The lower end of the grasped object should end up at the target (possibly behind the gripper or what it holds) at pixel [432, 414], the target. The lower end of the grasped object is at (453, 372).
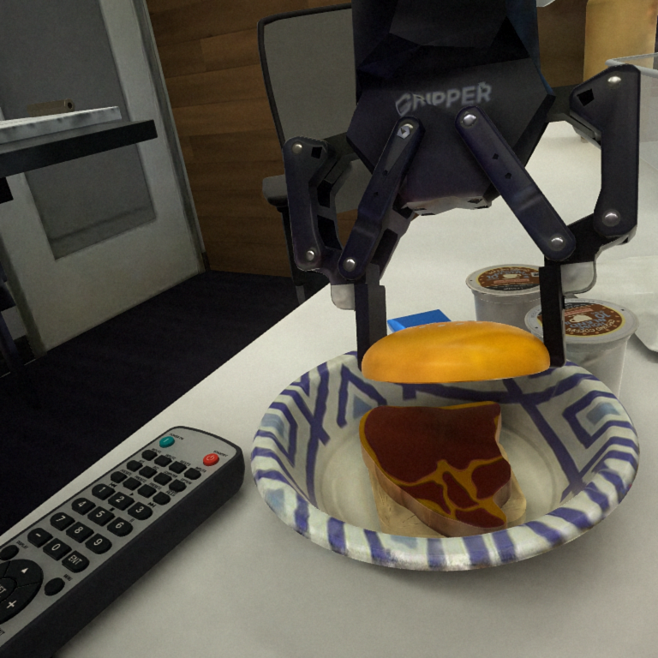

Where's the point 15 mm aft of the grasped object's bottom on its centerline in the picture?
(450, 333)

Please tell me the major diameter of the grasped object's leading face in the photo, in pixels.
187 px

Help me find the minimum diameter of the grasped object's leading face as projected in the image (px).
21 px

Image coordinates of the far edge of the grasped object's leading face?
(450, 363)

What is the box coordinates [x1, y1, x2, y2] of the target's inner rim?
[272, 340, 608, 536]

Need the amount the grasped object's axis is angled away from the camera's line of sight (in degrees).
84°

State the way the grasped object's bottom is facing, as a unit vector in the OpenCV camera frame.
[0.07, 1.00, 0.03]

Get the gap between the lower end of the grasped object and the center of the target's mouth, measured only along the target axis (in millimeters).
20.0 mm

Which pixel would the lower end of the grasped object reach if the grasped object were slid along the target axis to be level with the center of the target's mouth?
(455, 415)

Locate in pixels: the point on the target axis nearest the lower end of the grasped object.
(428, 372)

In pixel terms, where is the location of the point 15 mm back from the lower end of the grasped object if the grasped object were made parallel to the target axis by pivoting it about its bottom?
(451, 338)

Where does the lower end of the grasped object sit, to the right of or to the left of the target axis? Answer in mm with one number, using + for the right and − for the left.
9.3

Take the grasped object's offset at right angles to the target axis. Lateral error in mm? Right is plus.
9.3 mm

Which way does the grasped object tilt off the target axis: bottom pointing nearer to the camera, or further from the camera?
nearer

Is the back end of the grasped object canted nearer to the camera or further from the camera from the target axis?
further

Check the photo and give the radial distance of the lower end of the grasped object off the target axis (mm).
9.3 mm
